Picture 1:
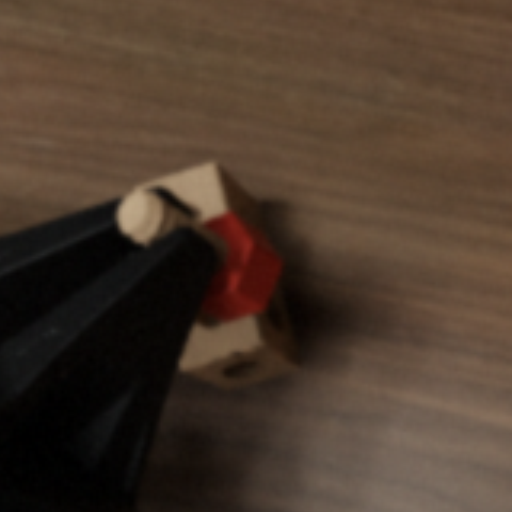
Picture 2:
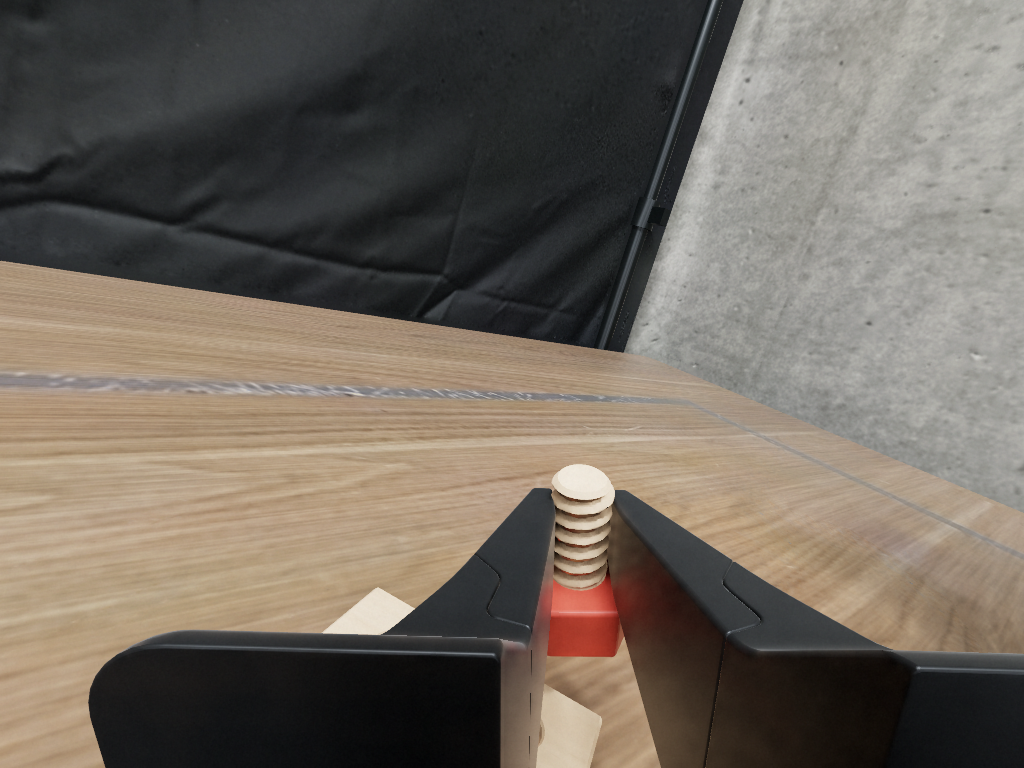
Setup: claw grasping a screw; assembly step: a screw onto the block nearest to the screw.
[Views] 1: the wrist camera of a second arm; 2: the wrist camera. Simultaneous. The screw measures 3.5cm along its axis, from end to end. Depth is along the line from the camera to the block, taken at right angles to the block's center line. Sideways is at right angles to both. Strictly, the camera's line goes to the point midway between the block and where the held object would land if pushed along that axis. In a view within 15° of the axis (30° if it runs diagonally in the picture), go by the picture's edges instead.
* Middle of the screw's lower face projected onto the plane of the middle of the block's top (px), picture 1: (271, 297)
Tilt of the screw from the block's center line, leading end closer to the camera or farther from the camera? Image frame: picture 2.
Farther
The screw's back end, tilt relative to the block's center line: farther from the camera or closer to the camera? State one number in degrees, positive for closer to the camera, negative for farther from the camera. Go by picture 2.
12
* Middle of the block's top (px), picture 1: (197, 264)
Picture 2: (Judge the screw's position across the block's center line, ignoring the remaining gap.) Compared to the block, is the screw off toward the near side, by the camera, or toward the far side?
Toward the far side, 16.7 mm.
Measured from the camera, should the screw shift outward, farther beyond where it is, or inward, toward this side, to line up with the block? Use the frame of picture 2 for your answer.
Inward
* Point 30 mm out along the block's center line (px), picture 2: (492, 561)
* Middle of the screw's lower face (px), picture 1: (245, 278)
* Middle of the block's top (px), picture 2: (454, 684)
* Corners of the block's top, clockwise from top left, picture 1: (132, 185), (214, 159), (264, 345), (180, 371)
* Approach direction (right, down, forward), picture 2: [-0.27, 0.93, 0.25]
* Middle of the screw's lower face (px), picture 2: (574, 610)
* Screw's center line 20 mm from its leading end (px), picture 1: (186, 242)
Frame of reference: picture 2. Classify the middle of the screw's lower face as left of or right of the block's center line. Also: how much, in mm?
18.8 mm right
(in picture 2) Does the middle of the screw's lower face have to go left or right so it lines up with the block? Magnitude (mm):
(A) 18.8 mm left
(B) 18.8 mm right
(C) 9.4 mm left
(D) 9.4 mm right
A
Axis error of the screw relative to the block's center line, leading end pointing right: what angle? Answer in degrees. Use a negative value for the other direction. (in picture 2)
13
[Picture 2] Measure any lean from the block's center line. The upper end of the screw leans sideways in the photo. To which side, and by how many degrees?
Left, 13°
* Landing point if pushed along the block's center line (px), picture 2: (554, 664)
